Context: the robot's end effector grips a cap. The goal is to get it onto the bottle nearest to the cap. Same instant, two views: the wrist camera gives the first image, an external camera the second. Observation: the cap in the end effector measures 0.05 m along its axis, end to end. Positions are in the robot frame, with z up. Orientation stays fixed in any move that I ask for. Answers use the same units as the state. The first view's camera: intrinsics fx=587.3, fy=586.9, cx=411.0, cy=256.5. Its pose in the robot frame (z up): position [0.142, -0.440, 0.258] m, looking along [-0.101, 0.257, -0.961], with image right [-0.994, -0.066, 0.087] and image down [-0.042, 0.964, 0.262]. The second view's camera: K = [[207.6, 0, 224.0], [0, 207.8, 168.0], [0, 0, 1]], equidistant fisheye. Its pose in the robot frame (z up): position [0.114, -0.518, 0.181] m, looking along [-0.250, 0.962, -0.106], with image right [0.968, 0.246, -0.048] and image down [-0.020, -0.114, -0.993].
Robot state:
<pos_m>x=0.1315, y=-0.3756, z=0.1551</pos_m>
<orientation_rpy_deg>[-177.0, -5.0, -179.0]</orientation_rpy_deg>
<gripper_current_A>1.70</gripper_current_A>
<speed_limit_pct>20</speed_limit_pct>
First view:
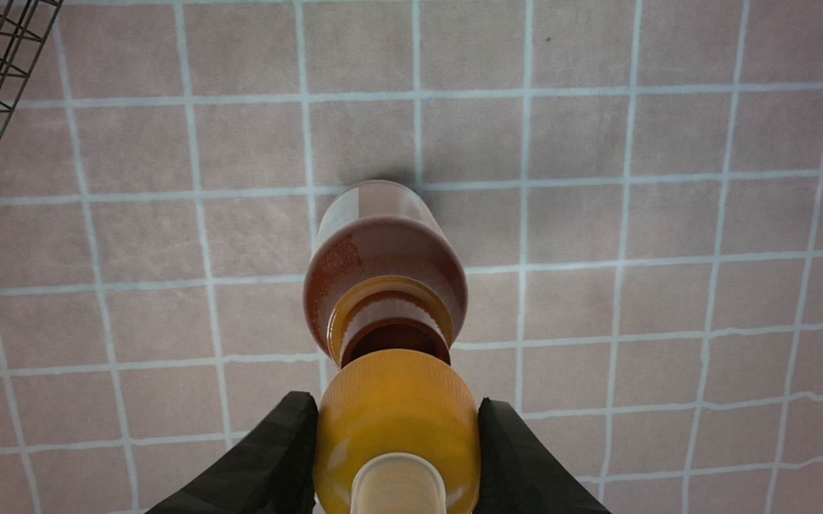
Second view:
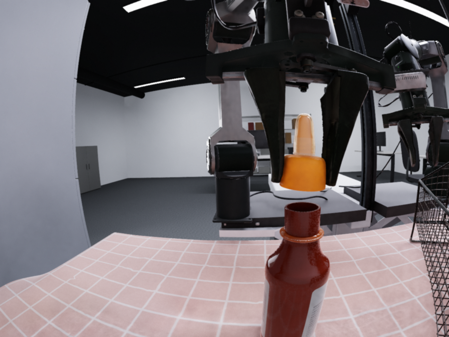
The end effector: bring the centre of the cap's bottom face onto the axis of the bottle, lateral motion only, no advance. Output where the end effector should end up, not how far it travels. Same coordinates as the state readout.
x=0.1314, y=-0.3809, z=0.1551
